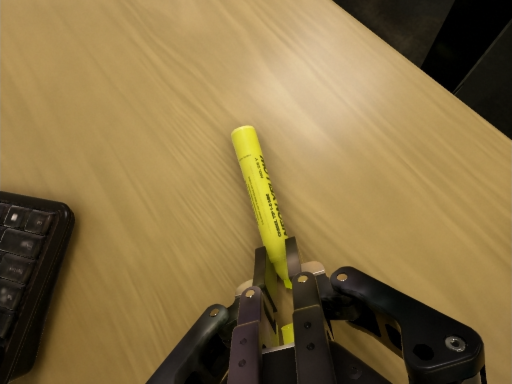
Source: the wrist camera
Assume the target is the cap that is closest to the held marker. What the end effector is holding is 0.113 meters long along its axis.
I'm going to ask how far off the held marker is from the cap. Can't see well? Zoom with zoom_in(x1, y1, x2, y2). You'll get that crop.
zoom_in(240, 240, 360, 360)
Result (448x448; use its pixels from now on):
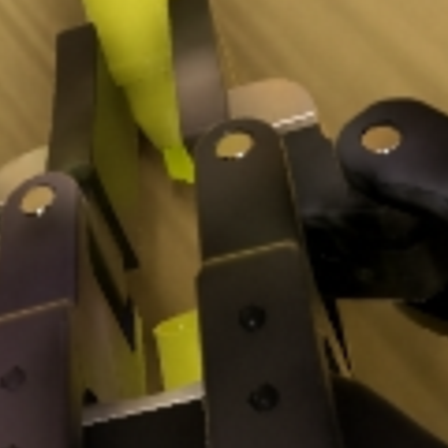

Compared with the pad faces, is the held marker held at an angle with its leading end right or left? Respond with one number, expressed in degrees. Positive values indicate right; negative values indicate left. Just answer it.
0

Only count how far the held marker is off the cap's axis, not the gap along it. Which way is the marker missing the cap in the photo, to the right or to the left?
It's missing it to the right.

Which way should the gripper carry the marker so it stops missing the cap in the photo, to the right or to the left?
It should carry it to the left.

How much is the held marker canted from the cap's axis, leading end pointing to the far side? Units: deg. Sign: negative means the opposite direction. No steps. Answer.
4

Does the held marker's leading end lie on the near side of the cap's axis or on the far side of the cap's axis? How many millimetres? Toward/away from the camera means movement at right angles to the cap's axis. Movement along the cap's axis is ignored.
Unclear from this view: somewhere between 8.0 mm to the near side and 4.0 mm to the far side. A closer look or another angle would help.
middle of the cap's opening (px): (197, 319)
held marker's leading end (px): (194, 185)
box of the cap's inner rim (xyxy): [159, 306, 236, 332]
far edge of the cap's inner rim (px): (195, 310)
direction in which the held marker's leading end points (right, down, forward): [0.28, 0.94, -0.20]
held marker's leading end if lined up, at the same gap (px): (163, 195)
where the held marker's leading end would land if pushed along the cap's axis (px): (228, 308)
